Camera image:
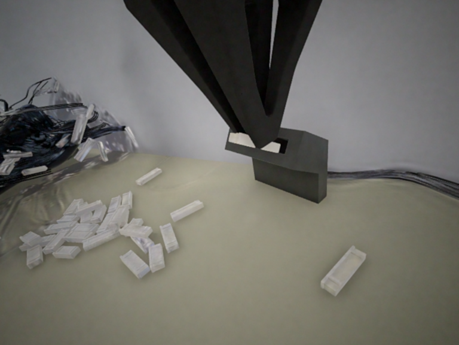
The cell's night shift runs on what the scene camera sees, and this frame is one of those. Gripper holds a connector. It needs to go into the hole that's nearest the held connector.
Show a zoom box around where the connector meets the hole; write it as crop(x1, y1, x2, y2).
crop(230, 100, 340, 210)
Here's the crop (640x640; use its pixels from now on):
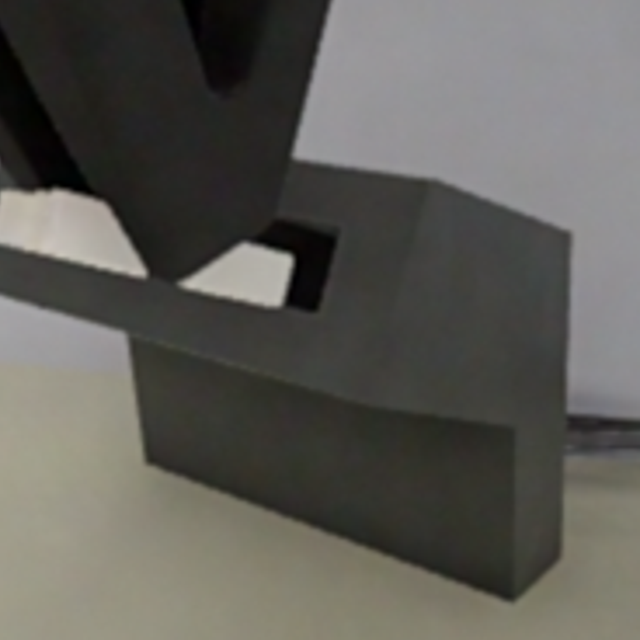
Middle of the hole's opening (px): (281, 261)
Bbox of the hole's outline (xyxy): [225, 209, 342, 315]
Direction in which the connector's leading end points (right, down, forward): [0.72, 0.08, 0.69]
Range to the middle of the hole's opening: 14.8 cm
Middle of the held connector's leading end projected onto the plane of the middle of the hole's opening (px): (347, 299)
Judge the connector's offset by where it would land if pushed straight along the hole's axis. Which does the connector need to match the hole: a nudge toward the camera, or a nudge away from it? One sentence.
It needs a nudge away from the camera.
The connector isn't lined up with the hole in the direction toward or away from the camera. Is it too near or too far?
Too near
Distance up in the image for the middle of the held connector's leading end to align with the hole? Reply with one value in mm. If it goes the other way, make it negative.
2.1
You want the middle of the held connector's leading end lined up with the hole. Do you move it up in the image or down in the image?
Up
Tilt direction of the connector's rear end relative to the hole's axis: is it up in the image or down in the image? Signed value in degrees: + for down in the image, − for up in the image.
-0.5
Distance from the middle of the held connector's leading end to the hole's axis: 9.5 mm
